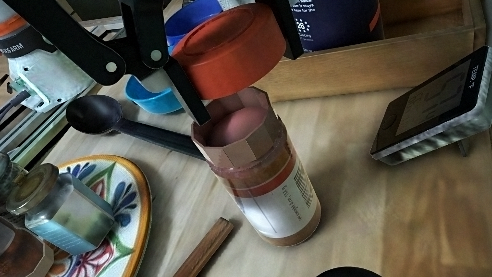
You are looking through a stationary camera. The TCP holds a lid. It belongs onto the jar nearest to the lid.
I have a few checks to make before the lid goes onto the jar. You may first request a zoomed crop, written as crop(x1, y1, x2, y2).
crop(110, 0, 370, 260)
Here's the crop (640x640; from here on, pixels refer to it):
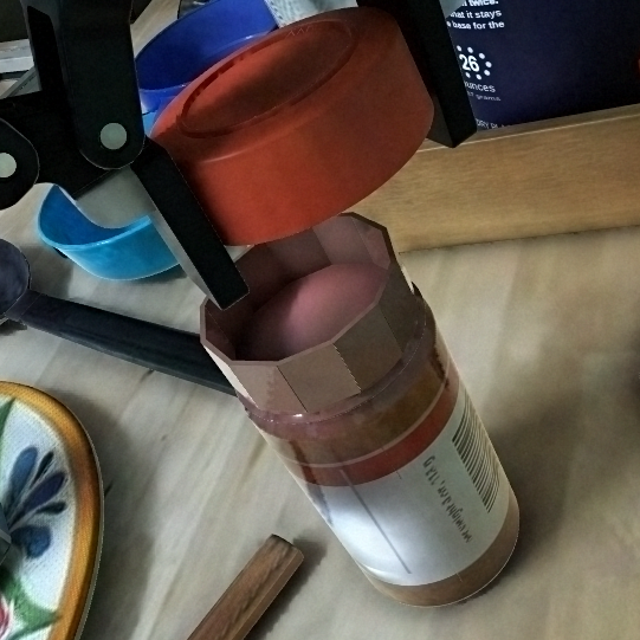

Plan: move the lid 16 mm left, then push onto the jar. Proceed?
No. Swing the lid's rear end 5° closer to the camera, pivoting on its leading end. Then make that move, and slide it straight on.
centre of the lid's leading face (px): [307, 159]
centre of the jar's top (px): [293, 284]
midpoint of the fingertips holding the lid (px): [337, 221]
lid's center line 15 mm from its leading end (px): [276, 99]
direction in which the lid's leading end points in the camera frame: [0.41, 0.70, 0.58]
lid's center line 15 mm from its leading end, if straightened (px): [278, 101]
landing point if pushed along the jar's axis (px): [354, 251]
